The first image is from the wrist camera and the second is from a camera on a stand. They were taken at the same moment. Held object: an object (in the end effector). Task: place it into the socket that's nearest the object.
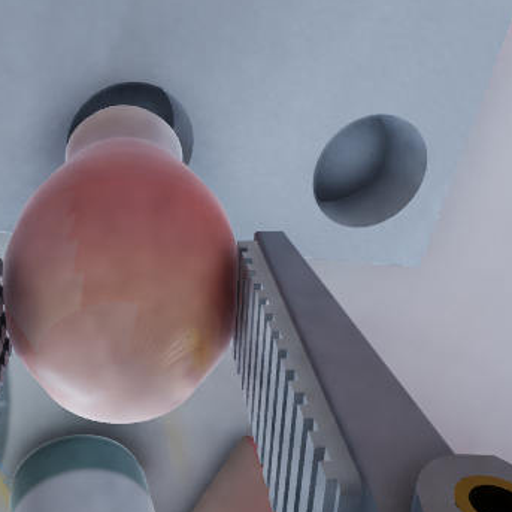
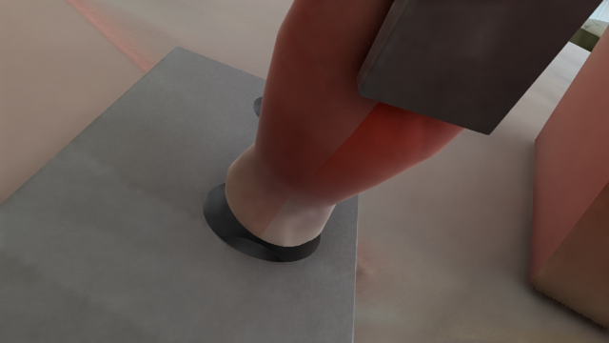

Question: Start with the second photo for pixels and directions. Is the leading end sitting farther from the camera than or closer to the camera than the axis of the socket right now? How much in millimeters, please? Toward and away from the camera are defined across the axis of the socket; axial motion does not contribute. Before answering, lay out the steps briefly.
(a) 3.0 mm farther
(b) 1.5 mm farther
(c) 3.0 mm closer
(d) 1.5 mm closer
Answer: The second photo: leading end at (272, 203), socket at (263, 218)
The first photo: leading end at (123, 155), socket at (130, 146)
Let g be the gap along the axis, d the offset away from the second photo's camera, and s the offset to the right in the second photo
s ≈ 0.7 mm
In the second photo it looks 4.3 mm out along the axis: 0.82 g + 0.58 d = 4.3
In the first photo it looks -2.6 mm across the axis (right is positive): 0.71 d - 0.7 s = -2.6
Solving: g = 7.3 mm, d = -3.0 mm
Answer: c
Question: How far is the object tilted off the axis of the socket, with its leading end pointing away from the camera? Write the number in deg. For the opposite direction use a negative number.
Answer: 8
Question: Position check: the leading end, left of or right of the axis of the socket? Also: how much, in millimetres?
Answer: 0.7 mm right
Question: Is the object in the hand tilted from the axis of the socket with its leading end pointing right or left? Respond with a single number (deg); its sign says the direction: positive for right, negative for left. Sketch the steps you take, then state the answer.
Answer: Leading end at (272, 203)
30 mm back along its center line: (336, 120)
If it were straight, that would be at (313, 99)
The difference has a component of 28.5 px right
At about 4.5 px/mm, that's 28.5 / 4.5 = 6.3 mm
Its back end leans asin(6.3 / 30) = 12° that way, so its leading end points left
Answer: -12
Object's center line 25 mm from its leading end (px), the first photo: (123, 209)
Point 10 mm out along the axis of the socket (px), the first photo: (138, 157)
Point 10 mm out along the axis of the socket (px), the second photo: (275, 188)
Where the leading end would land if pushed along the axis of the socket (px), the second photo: (263, 225)
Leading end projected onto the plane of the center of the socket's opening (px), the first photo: (118, 147)
